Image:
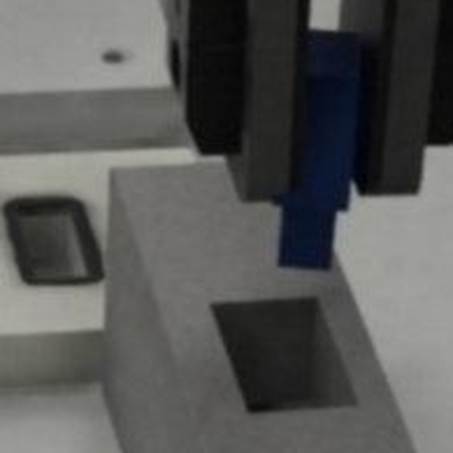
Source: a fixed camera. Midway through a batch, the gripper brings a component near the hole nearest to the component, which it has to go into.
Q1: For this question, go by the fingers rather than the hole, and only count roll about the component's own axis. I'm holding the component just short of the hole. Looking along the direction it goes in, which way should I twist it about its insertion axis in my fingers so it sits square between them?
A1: Counterclockwise
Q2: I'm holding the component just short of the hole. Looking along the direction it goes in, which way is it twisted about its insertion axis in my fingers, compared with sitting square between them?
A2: Clockwise
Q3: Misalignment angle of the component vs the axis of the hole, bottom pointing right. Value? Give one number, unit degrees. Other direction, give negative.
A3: -2
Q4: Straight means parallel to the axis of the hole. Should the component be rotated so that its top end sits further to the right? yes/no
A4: no
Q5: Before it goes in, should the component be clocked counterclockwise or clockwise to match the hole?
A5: counterclockwise
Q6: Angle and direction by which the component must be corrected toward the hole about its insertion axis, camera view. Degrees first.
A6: 13° counterclockwise
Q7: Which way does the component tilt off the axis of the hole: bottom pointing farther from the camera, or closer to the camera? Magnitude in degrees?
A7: 6° farther
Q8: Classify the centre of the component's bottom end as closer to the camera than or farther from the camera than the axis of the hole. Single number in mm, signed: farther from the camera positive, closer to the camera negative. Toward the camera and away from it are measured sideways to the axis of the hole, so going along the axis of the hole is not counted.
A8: 10.1
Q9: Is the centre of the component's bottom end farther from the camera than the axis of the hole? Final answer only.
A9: yes
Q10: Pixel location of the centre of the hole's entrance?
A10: (283, 353)
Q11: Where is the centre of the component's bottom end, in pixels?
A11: (306, 224)
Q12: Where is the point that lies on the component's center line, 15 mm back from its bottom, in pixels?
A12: (316, 124)
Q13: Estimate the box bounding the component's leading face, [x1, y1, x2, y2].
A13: [276, 178, 335, 272]
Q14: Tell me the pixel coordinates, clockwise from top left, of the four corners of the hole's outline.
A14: (209, 303), (317, 296), (359, 405), (248, 413)
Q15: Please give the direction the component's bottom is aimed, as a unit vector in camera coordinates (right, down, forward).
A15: [-0.10, 0.76, 0.64]
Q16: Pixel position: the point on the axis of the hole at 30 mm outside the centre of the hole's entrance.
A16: (296, 138)
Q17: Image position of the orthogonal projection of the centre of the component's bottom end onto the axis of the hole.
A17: (288, 266)
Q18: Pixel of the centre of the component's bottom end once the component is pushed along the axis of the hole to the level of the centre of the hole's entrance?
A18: (301, 311)
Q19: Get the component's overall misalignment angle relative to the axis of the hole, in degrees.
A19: 6
